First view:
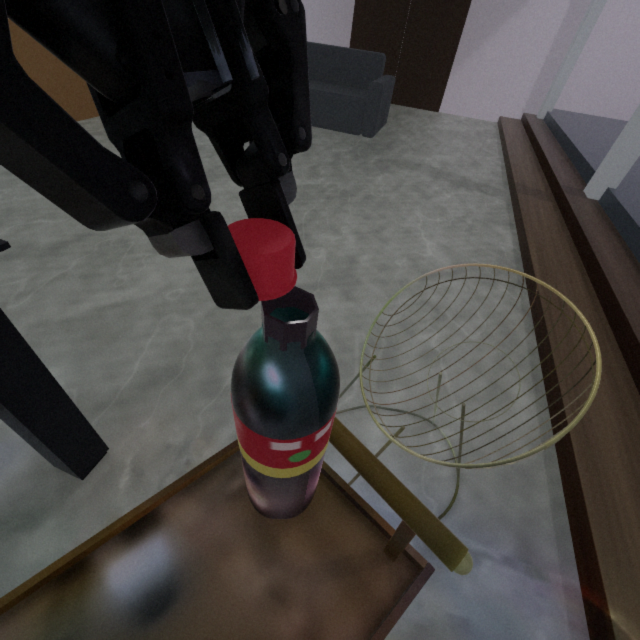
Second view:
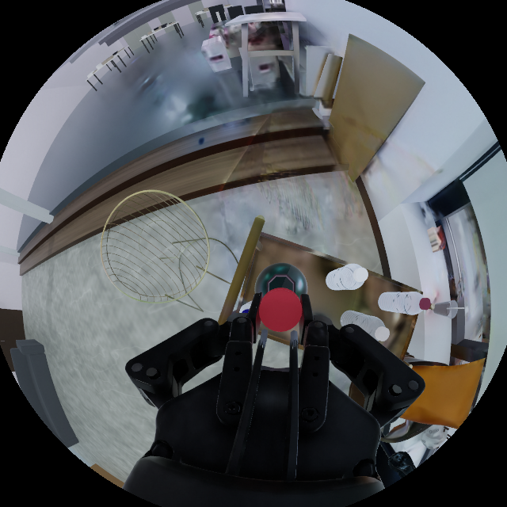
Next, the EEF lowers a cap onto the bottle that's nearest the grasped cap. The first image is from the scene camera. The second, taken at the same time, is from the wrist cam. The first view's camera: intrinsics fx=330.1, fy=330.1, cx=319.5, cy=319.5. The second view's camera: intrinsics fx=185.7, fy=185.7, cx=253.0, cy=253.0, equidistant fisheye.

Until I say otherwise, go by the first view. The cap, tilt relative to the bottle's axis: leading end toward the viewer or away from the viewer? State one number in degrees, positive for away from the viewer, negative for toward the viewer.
1

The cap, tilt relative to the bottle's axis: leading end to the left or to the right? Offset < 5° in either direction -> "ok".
ok

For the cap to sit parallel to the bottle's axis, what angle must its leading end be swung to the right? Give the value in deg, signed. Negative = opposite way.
0

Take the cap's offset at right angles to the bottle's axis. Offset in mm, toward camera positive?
-9.3 mm

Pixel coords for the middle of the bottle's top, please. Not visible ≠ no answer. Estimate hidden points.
(289, 304)

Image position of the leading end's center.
(259, 277)

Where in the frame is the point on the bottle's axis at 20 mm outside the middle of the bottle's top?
(291, 266)

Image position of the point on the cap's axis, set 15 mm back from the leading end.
(258, 247)

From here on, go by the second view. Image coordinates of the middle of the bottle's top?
(281, 288)

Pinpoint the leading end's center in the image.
(280, 308)

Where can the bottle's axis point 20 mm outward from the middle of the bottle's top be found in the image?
(280, 288)

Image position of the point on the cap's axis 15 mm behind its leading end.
(280, 310)

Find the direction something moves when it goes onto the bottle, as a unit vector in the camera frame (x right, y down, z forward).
[0.16, 0.19, 0.97]

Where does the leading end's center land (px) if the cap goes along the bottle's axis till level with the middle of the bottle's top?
(280, 307)

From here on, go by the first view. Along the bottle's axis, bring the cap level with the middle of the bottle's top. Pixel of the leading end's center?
(260, 290)
